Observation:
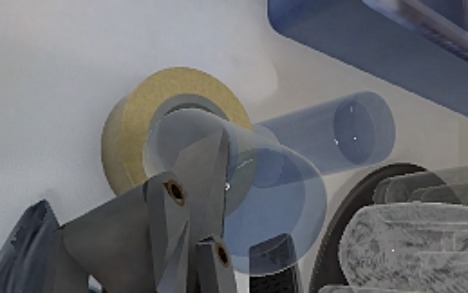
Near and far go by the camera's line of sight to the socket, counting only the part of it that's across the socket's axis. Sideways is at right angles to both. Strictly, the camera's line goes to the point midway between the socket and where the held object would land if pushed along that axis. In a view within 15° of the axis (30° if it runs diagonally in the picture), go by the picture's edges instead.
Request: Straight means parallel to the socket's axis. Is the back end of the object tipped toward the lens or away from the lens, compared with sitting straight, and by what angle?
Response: Toward the lens, 21.3°

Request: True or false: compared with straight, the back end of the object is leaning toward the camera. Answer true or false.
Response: true

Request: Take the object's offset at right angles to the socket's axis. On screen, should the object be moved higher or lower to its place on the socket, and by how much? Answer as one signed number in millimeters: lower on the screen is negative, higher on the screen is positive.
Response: +5 mm

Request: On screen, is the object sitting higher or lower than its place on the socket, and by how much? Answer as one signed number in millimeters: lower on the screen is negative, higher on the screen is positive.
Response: -5 mm

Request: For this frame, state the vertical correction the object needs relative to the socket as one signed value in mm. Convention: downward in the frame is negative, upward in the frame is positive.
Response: +5 mm

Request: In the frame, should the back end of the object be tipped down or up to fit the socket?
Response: up

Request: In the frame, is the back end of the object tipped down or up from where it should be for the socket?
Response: down

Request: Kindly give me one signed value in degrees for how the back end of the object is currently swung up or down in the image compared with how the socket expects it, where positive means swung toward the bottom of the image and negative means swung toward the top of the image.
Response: +15.5°

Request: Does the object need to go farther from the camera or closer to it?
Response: Farther from the camera, by 20 mm.

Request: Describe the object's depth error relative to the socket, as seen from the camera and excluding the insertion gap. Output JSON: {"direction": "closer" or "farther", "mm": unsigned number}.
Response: {"direction": "closer", "mm": 20}

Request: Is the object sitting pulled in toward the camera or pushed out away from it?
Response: Pulled in toward the camera, 20 mm.
